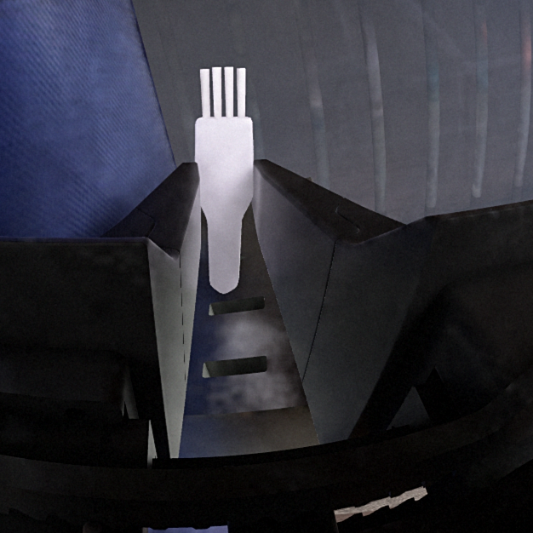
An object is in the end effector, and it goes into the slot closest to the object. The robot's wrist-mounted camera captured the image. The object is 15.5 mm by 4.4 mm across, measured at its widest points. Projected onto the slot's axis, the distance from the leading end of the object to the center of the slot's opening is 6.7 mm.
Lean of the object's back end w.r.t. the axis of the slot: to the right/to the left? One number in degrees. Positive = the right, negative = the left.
14
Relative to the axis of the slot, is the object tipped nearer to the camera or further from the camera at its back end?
further
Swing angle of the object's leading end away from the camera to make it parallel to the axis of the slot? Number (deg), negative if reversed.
11
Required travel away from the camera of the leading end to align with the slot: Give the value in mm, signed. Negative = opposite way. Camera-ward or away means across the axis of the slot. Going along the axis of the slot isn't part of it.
-0.6
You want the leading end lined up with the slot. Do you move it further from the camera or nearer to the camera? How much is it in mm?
0.6 mm nearer
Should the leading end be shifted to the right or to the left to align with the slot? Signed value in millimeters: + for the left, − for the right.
-2.3
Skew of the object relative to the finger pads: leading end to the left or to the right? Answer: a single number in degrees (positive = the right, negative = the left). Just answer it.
0
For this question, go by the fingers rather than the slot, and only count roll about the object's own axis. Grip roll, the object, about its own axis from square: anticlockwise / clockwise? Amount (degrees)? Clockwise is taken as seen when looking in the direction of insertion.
11° clockwise
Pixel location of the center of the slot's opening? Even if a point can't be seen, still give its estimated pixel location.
(236, 305)
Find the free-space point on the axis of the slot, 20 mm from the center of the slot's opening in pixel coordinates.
(223, 254)
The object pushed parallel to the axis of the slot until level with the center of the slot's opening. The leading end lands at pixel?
(228, 306)
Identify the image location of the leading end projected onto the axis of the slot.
(232, 289)
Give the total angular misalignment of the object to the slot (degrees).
18
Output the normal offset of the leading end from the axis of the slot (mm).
2.4
